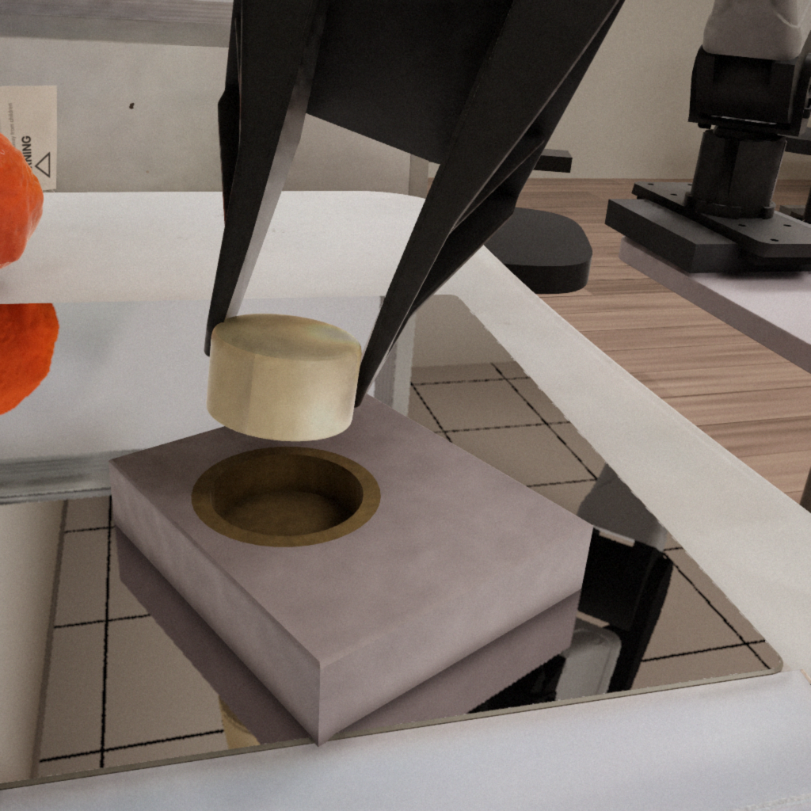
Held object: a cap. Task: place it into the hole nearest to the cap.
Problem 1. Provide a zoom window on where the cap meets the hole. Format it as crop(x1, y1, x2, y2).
crop(70, 280, 440, 650)
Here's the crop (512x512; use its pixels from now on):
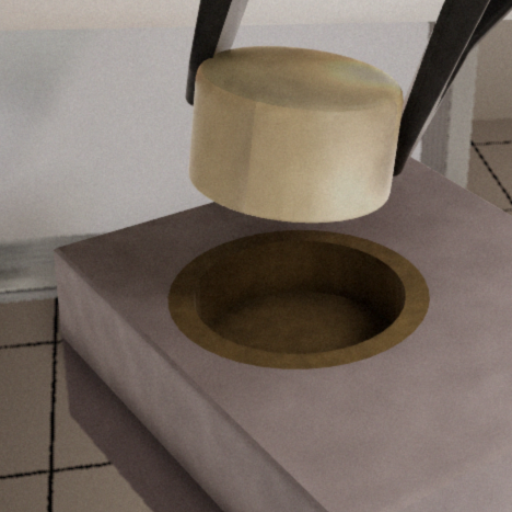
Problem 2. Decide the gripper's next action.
Swing the cap's top 5.9° left and 4.3° to the near side, pivoting on its lower end. Shift the cap 1.6 mm right. Then guide it straight in.
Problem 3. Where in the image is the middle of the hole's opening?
(300, 292)
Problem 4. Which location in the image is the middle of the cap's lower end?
(290, 181)
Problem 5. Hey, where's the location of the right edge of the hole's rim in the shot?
(405, 291)
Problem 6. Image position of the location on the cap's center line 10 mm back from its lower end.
(297, 118)
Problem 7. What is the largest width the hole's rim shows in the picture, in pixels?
212
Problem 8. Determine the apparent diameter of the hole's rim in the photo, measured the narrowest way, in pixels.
112
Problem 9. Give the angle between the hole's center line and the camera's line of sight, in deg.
58.0
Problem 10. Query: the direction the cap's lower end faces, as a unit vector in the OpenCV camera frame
[-0.16, 0.92, 0.35]
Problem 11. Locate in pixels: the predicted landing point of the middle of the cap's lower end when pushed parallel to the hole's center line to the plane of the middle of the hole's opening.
(290, 296)
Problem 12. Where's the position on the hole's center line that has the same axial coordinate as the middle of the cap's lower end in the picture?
(301, 178)
